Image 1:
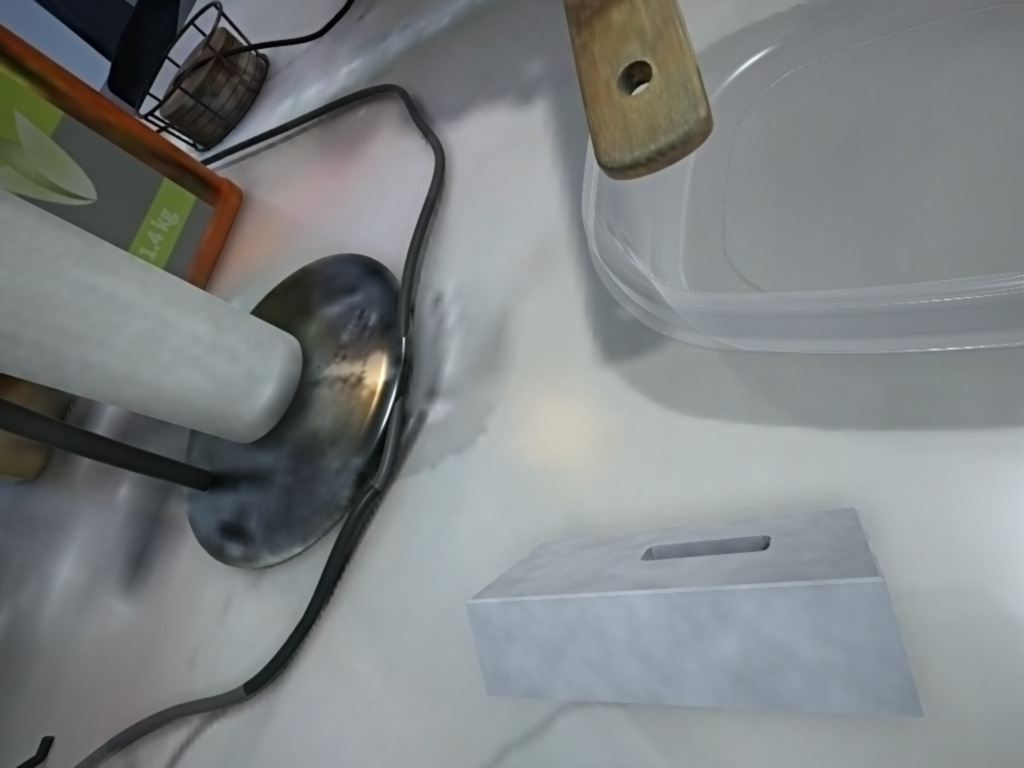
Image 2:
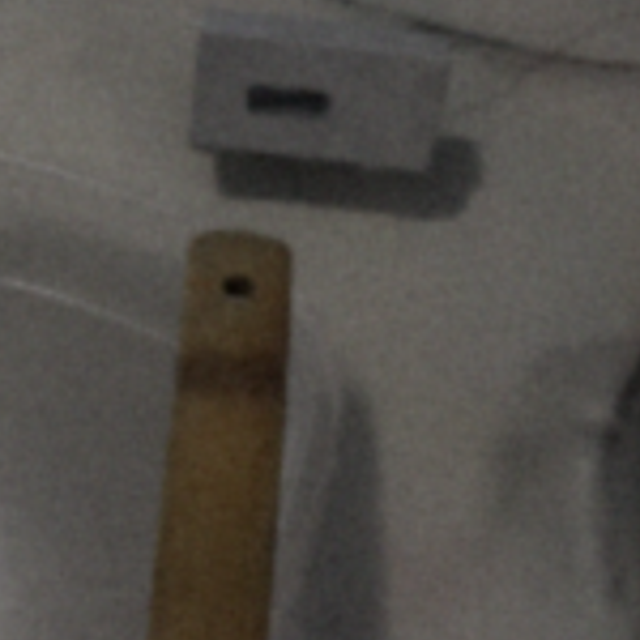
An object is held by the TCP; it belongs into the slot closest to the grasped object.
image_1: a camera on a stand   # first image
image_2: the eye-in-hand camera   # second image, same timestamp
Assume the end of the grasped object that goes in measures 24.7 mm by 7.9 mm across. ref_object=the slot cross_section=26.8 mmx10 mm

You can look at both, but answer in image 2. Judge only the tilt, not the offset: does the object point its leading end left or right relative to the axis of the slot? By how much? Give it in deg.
right, 0.5 degrees
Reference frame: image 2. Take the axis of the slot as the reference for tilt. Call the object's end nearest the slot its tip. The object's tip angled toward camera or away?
toward
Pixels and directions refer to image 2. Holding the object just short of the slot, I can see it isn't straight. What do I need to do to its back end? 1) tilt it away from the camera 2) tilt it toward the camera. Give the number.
2
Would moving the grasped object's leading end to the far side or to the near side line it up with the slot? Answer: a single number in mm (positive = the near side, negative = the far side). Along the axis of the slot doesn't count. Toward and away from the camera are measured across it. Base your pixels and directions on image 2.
-2.7
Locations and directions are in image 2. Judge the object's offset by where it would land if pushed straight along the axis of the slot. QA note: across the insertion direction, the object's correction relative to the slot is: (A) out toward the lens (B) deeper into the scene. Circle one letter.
B
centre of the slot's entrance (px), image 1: [703, 548]
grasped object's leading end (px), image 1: [659, 163]
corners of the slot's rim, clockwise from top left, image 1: [649, 546], [771, 534], [768, 550], [638, 561]
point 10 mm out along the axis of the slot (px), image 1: [691, 502]
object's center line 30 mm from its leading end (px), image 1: [630, 50]
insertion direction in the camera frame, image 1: [0.24, 0.97, -0.06]
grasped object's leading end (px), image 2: [241, 239]
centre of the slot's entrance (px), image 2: [288, 103]
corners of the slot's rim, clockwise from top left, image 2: [248, 84], [332, 94], [327, 122], [245, 112]
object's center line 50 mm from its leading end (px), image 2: [227, 409]
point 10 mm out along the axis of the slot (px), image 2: [288, 117]
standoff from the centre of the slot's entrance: 82.1 mm
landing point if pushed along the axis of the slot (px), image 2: [251, 94]
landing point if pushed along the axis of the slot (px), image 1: [762, 545]
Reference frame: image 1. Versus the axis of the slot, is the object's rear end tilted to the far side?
yes
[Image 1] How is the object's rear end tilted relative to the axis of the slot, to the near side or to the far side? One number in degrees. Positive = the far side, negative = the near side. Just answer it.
12.1
